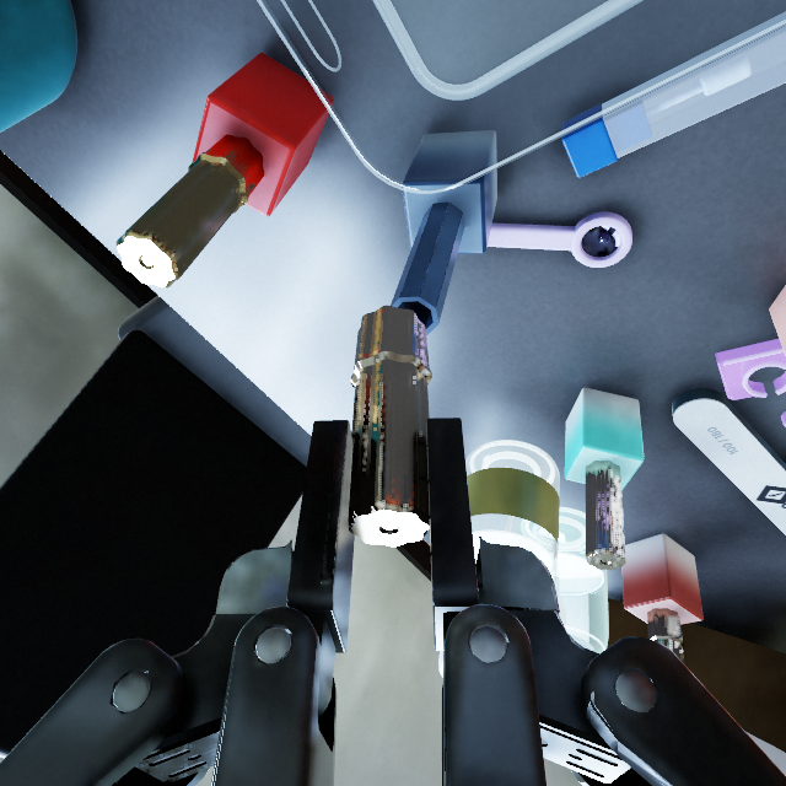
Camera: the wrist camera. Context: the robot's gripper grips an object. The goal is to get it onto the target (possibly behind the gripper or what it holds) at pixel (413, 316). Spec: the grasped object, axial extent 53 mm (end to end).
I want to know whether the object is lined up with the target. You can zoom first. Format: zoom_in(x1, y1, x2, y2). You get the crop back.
zoom_in(220, 240, 480, 500)
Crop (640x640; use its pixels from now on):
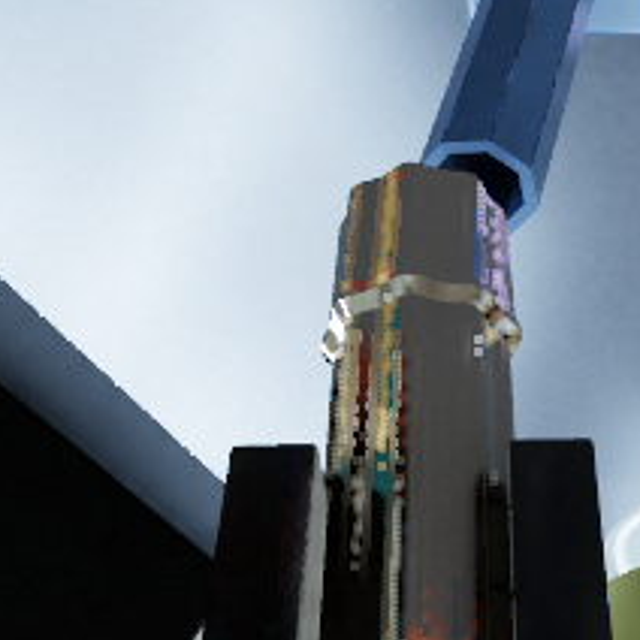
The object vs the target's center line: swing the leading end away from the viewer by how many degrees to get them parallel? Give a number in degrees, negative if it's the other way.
0
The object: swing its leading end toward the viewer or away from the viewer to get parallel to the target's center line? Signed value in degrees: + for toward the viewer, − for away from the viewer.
0
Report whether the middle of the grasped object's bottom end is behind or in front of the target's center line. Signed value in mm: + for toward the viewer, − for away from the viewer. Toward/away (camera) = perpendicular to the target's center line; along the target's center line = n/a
1.5
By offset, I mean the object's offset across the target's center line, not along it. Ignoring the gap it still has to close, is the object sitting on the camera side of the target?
Yes
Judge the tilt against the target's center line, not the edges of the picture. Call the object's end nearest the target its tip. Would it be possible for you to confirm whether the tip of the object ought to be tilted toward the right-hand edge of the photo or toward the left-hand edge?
It ought to be tilted toward the right-hand edge.
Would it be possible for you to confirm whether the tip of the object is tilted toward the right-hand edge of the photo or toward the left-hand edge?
It is tilted toward the left-hand edge.
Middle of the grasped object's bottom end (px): [422, 225]
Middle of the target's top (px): [476, 190]
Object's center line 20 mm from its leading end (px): [420, 377]
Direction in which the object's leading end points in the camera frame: [0.01, -0.76, 0.65]
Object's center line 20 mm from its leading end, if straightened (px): [372, 366]
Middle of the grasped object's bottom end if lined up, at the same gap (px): [457, 249]
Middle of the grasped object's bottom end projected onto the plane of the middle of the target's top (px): [442, 166]
